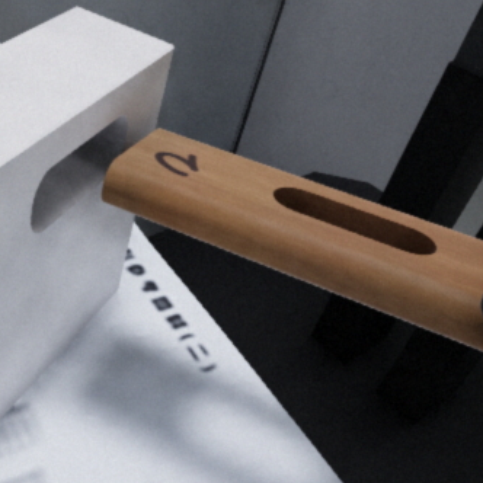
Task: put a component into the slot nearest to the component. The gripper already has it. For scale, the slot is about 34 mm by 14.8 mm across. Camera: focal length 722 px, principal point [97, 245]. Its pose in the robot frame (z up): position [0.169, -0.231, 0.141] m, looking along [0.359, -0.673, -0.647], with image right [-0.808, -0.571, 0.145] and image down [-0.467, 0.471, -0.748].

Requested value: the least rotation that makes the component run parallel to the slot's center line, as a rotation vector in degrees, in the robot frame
[0, -3, -3]
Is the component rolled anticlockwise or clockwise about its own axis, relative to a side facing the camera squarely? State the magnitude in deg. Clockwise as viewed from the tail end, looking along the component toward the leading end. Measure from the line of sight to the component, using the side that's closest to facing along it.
anticlockwise, 26°
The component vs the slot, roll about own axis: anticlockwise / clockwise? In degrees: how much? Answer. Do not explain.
clockwise, 8°
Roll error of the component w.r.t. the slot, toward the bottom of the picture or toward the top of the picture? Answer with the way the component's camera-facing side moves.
up
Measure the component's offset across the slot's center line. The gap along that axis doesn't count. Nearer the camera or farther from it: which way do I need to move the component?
Nearer the camera.
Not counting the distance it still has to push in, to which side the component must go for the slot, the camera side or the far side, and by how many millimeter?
To the camera side, 12.4 mm.
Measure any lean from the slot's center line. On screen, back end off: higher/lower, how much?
Higher, 5°
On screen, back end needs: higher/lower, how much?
Lower, 5°
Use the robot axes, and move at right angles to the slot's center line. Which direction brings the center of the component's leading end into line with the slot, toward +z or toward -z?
+z
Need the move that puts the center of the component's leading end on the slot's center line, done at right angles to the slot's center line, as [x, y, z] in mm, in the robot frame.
[-0.8, 13.5, 2.6]
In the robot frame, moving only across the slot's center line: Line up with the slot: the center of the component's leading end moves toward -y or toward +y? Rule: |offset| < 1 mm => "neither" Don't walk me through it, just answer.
+y
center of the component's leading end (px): [133, 163]
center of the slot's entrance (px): [82, 172]
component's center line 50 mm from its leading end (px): [372, 251]
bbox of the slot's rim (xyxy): [30, 116, 127, 232]
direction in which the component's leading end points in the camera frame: [-0.88, -0.37, 0.31]
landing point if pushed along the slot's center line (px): [115, 155]
